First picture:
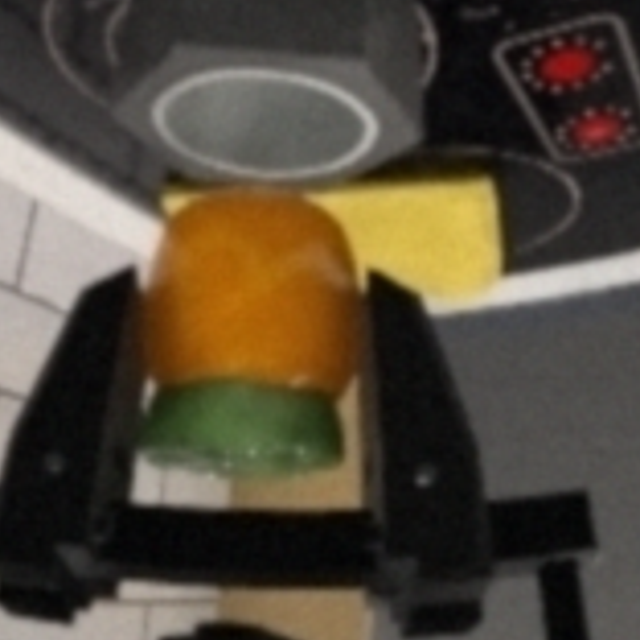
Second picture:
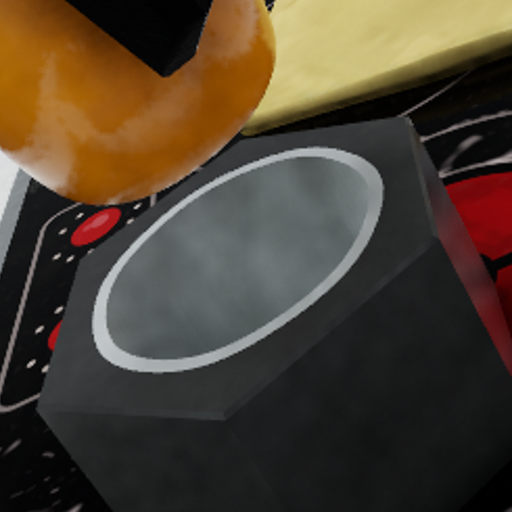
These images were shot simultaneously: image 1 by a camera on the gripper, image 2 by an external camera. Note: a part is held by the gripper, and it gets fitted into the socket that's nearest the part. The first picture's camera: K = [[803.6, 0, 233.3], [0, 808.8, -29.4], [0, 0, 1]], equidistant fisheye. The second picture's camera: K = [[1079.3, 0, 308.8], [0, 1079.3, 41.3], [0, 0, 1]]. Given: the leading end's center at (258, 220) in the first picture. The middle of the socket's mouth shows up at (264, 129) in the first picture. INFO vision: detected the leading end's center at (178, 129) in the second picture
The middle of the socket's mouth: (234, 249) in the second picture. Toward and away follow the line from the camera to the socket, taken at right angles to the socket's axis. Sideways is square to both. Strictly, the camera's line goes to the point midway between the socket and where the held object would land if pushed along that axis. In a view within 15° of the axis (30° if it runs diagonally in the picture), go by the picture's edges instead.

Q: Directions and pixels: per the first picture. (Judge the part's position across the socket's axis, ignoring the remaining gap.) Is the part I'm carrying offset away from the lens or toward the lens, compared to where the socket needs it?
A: It's offset away from the lens.
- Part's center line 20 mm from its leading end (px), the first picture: (252, 321)
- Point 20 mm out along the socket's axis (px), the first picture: (256, 225)
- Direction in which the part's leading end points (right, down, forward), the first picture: [0.07, -0.71, 0.70]
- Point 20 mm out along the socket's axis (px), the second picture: (160, 129)
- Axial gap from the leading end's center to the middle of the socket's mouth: 17.9 mm
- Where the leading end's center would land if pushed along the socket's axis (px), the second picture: (242, 234)
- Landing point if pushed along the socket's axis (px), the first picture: (265, 136)

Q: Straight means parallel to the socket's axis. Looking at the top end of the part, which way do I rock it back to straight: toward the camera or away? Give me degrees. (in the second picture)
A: Away from the camera, 2°

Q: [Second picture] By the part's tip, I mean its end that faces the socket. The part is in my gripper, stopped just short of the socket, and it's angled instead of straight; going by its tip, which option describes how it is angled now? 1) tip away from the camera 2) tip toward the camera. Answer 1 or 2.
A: 1
